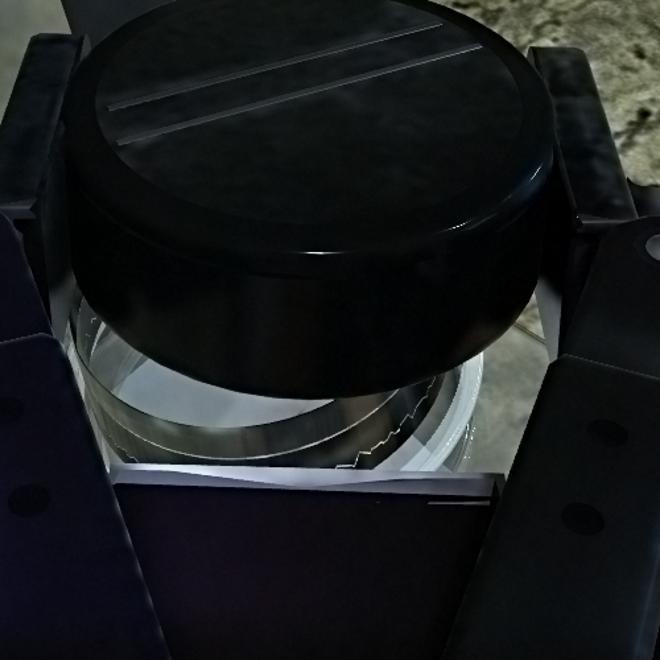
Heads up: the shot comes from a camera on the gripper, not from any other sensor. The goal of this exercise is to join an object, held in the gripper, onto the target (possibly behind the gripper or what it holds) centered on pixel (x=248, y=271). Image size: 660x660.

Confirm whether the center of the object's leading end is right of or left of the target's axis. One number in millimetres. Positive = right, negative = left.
8
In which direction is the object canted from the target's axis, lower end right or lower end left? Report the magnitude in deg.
left, 11°
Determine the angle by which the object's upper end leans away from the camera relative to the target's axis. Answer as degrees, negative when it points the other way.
6
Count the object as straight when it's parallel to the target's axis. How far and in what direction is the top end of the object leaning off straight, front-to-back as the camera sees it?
6° away from the camera
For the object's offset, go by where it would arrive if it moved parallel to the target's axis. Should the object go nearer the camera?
No
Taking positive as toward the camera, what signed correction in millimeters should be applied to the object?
-6 mm
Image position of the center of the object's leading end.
[304, 232]
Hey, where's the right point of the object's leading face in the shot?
[530, 212]
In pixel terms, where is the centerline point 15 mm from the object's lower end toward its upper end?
[307, 125]
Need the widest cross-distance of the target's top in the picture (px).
396 px
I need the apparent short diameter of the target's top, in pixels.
293 px
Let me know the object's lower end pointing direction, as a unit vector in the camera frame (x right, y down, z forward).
[-0.01, 0.87, 0.49]
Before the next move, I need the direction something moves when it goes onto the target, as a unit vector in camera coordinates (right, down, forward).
[0.16, 0.78, 0.60]
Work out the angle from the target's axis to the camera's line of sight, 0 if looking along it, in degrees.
43°
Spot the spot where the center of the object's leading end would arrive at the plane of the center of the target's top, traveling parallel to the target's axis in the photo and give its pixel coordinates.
[317, 290]
